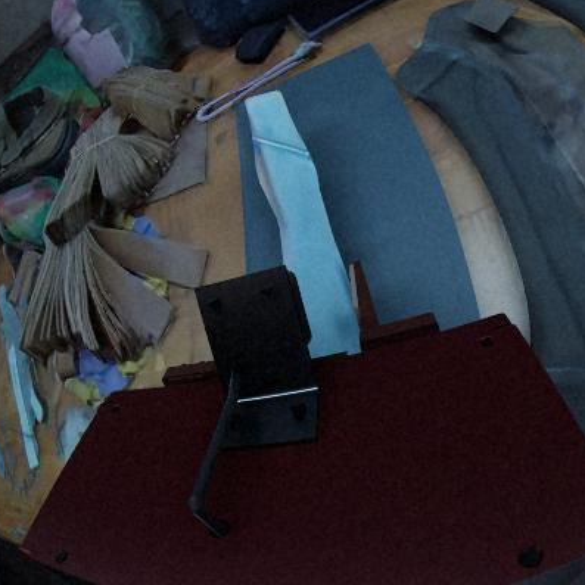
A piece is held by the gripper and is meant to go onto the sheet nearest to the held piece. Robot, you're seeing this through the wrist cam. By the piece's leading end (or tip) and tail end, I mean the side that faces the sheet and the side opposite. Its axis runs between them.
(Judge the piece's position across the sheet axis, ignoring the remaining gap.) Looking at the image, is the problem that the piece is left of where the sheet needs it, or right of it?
It's left of it.
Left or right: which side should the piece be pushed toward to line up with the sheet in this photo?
right
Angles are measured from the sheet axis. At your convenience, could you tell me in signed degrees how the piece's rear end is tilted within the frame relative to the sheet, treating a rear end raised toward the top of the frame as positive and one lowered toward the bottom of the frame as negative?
-10°
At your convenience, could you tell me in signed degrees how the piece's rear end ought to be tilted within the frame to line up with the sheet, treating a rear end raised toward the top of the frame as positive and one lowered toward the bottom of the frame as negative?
+10°
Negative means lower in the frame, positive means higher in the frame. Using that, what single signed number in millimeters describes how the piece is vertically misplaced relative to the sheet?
-6.8 mm
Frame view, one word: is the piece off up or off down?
down
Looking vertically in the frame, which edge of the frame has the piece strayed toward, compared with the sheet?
The bottom edge
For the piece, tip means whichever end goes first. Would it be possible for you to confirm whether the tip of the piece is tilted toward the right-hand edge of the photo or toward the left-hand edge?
It is tilted toward the left-hand edge.
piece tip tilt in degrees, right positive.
-10
